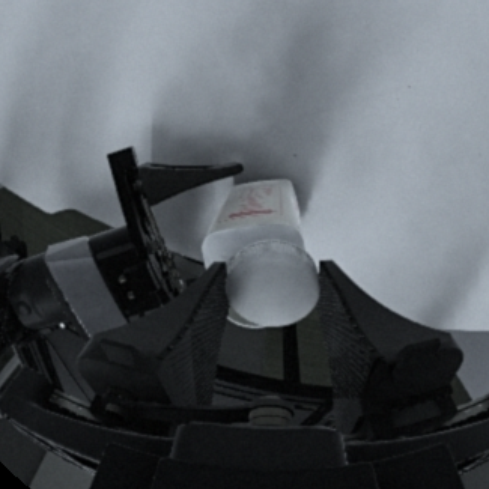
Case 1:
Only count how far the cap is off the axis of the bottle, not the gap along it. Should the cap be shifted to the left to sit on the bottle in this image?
Yes
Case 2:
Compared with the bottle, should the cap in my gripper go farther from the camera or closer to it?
It should go farther from the camera.
